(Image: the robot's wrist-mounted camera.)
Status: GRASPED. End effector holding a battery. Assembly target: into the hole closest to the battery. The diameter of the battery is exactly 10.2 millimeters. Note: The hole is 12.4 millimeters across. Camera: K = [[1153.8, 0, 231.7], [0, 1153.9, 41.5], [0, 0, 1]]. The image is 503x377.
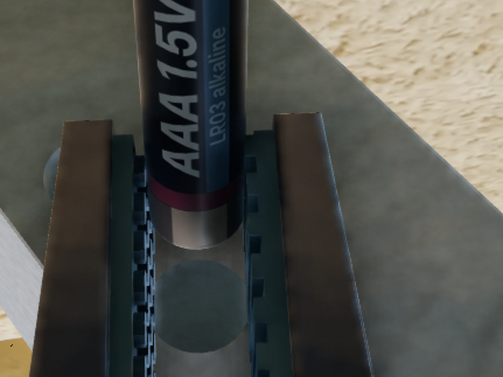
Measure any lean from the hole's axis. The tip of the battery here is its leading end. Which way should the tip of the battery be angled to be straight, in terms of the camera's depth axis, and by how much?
Away from the camera, 6°
